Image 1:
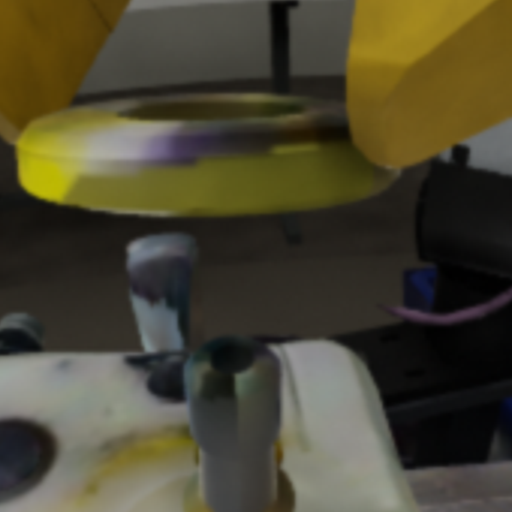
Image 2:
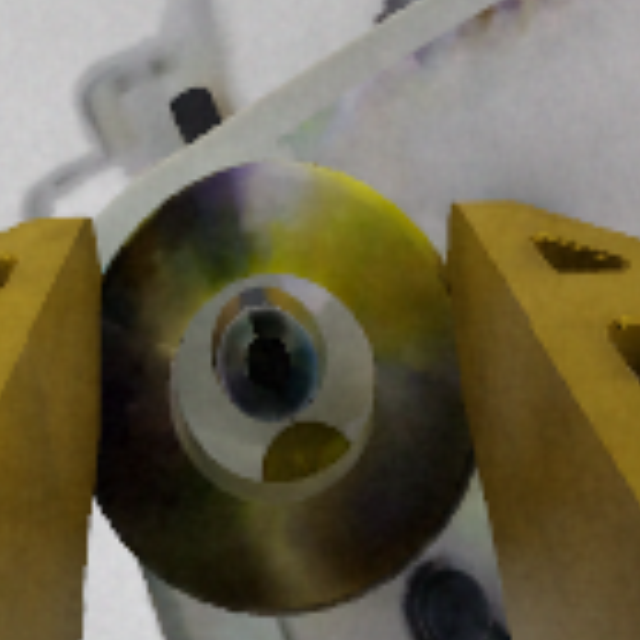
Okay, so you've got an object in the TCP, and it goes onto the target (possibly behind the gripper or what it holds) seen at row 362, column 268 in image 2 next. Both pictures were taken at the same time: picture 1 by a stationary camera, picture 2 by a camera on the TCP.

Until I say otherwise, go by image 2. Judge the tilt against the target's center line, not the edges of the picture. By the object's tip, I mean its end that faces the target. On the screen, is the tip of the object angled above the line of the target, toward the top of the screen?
Yes
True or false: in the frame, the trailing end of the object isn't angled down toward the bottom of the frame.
False
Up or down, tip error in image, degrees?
Up 11°
